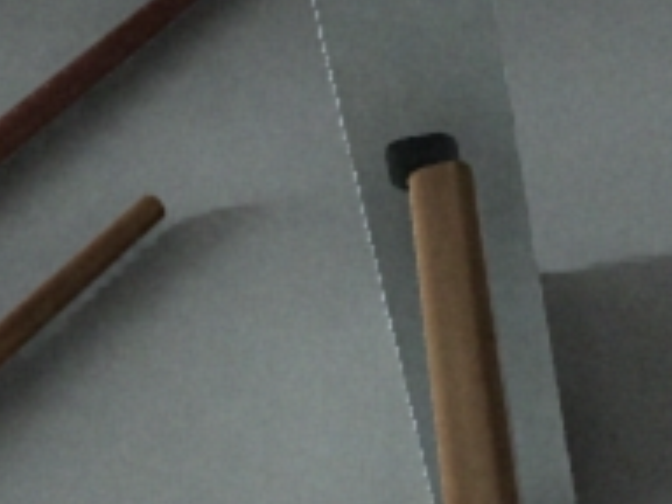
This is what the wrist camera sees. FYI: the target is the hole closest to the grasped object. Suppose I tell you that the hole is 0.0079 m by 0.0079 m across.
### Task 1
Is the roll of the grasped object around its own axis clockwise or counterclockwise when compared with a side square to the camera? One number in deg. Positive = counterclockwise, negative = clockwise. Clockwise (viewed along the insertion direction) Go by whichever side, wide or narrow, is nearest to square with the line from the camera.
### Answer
9
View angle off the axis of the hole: 43°
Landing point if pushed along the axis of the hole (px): [436, 136]
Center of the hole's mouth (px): [423, 162]
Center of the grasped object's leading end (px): [443, 182]

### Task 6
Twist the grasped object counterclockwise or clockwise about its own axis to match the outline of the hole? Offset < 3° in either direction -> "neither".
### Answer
Clockwise
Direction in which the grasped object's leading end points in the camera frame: [-0.12, -0.70, 0.71]

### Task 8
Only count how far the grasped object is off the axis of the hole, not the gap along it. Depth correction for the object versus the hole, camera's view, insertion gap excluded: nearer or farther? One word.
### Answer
farther

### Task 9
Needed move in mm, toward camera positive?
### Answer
-3.5 mm
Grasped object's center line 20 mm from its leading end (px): [461, 323]
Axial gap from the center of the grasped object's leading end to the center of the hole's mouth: 7.1 mm
